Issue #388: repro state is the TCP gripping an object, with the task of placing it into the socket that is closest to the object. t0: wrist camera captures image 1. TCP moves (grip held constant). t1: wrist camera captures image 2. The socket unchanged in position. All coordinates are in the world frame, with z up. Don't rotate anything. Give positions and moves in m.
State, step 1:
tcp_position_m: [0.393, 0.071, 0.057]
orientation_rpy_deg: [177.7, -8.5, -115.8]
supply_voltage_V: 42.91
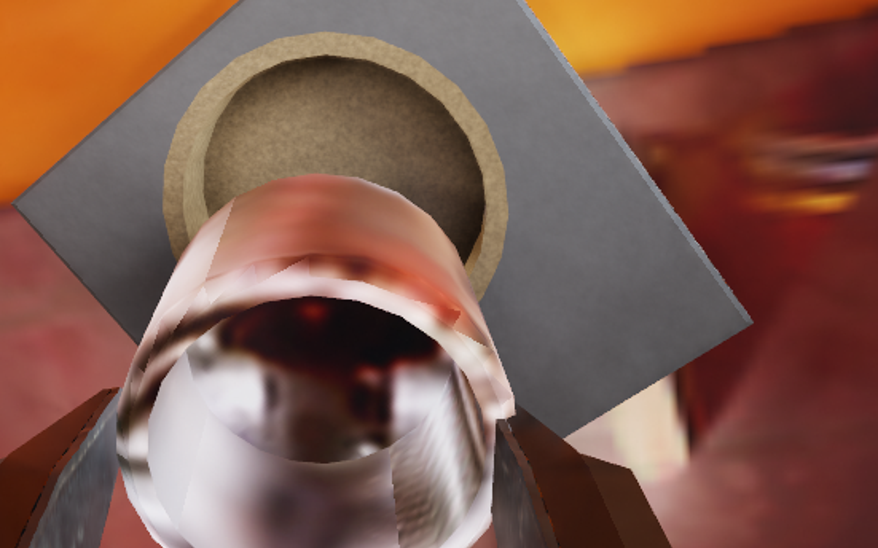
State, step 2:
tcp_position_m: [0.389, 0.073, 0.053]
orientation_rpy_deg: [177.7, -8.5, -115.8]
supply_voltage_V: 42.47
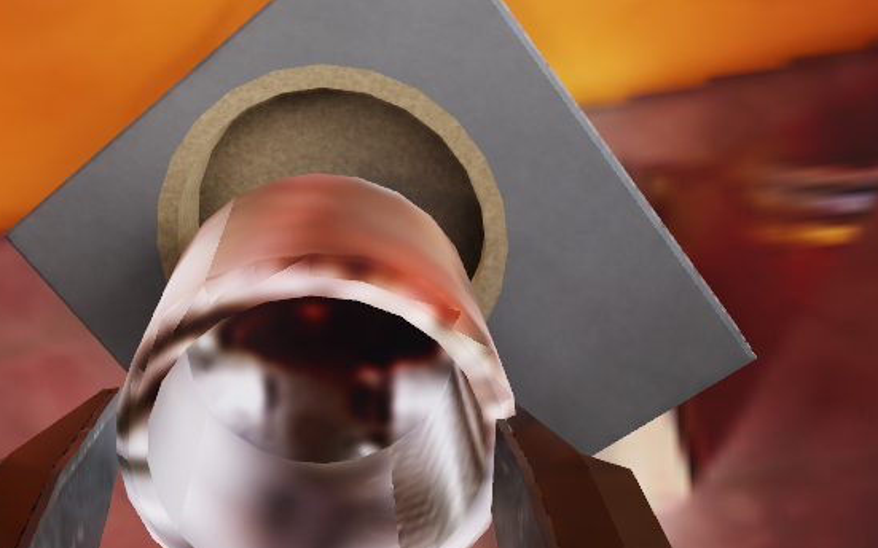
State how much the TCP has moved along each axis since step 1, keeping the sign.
[-0.004, 0.002, -0.004]

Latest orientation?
[177.7, -8.5, -115.8]

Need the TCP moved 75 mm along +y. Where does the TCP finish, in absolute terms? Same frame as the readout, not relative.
[0.389, 0.148, 0.053]
